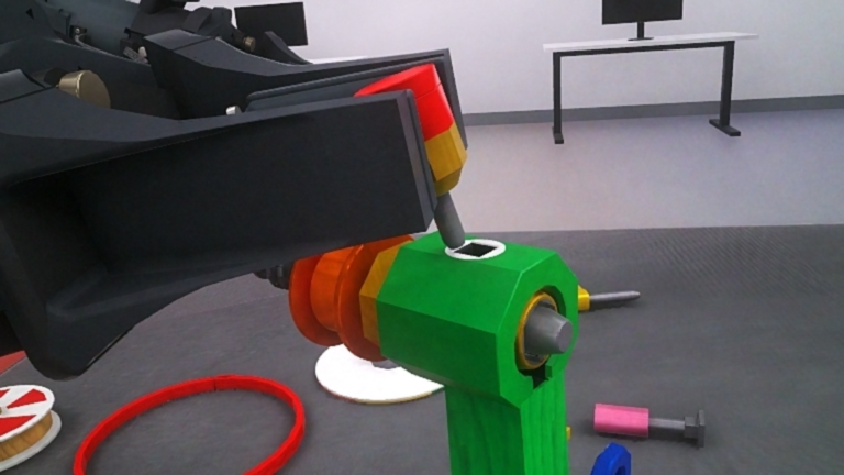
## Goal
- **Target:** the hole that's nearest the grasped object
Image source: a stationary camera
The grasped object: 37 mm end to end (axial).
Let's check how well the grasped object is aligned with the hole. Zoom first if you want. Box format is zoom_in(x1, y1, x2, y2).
zoom_in(390, 160, 510, 280)
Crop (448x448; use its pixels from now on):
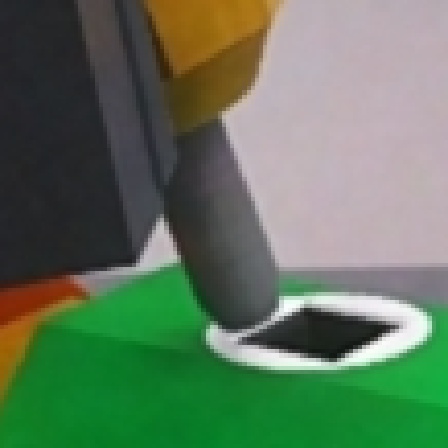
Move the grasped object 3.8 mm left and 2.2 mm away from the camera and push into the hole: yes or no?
No. That move goes the wrong way. Swing the grasped object's tail end 17° right and 3° away from the camera, pivoting on its lower end. Move the grasped object 3.8 mm right and 2.2 mm away from the camera. Then slide it straight in.
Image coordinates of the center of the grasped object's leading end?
(251, 320)
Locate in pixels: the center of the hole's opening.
(318, 330)
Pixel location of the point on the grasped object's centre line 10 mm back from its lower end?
(190, 162)
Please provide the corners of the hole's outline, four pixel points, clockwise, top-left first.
(236, 338), (306, 305), (399, 323), (331, 357)
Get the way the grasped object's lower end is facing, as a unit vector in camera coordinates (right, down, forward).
[0.36, 0.88, 0.32]
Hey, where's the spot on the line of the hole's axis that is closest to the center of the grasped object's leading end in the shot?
(317, 304)
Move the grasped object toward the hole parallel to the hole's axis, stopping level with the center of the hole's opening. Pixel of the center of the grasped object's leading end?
(253, 346)
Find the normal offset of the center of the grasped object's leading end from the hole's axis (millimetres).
4.3 mm
